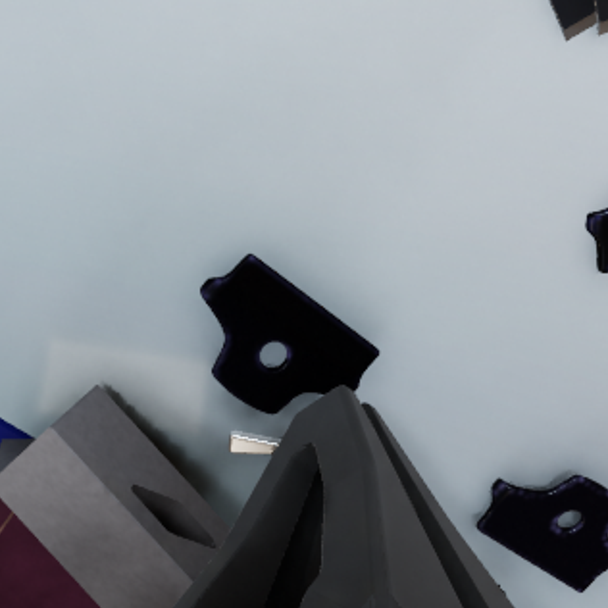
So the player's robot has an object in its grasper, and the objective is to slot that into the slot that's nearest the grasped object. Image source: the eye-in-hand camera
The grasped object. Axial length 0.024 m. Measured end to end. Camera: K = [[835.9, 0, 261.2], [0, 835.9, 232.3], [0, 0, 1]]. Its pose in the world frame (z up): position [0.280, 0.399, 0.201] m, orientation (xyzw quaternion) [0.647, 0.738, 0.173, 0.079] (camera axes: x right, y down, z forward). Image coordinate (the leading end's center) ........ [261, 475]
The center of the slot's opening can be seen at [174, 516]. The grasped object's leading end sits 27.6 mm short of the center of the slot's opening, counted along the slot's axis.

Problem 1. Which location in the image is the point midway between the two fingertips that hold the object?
[334, 411]
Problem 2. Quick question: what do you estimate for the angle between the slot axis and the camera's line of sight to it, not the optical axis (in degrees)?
46
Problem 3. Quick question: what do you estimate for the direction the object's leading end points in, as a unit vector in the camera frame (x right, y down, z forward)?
[-0.68, 0.59, 0.42]
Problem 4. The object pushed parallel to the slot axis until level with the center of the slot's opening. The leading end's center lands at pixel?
[183, 531]
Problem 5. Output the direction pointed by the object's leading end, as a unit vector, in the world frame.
[0.80, -0.55, -0.26]
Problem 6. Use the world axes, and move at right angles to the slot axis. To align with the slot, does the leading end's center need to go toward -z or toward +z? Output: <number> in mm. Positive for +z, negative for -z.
-2.3
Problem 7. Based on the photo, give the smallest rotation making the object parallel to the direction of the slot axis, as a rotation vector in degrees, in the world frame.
[2, 1, 3]
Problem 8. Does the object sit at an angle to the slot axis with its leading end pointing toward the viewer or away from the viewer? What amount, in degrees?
3 deg toward
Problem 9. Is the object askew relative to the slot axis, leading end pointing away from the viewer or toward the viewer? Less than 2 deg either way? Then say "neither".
Toward
